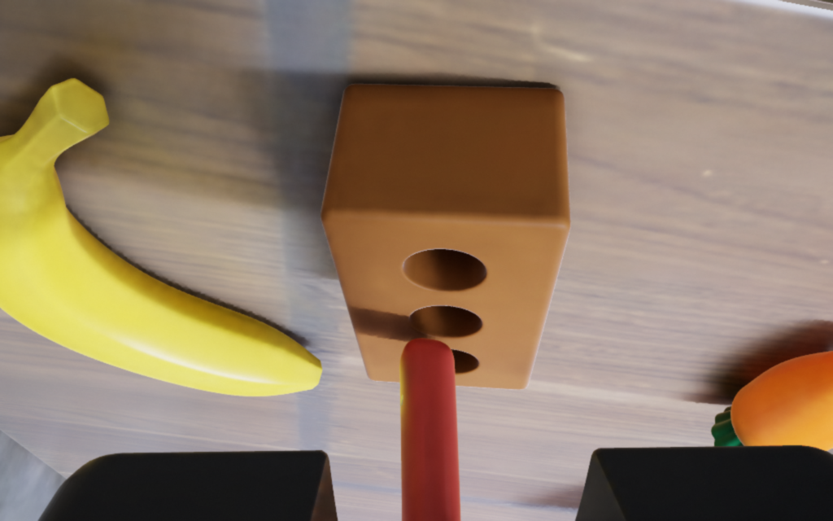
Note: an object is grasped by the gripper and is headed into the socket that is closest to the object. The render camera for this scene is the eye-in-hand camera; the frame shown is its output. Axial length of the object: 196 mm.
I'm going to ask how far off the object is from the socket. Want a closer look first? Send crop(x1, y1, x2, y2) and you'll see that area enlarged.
crop(300, 231, 590, 521)
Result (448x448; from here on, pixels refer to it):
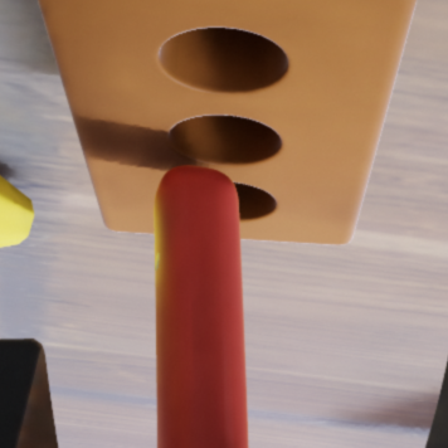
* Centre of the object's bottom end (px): [195, 176]
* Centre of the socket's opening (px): [224, 141]
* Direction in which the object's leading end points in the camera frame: [0.06, -0.75, 0.66]
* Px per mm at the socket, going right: 5.6
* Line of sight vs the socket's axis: 64 deg
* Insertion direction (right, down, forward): [0.08, -0.85, 0.52]
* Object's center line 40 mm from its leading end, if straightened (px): [177, 403]
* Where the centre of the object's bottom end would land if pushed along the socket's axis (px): [197, 155]
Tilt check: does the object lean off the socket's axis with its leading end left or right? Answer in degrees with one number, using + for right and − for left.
-1
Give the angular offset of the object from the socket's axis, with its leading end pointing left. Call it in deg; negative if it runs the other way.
1
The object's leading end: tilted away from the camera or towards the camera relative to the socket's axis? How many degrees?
Away, 10 deg
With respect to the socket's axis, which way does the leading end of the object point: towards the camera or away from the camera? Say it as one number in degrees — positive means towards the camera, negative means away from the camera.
-10
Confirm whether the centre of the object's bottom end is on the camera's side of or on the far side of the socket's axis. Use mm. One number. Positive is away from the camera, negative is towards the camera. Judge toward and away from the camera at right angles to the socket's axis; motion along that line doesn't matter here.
6.9
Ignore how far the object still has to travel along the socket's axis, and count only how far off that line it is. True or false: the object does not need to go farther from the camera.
True
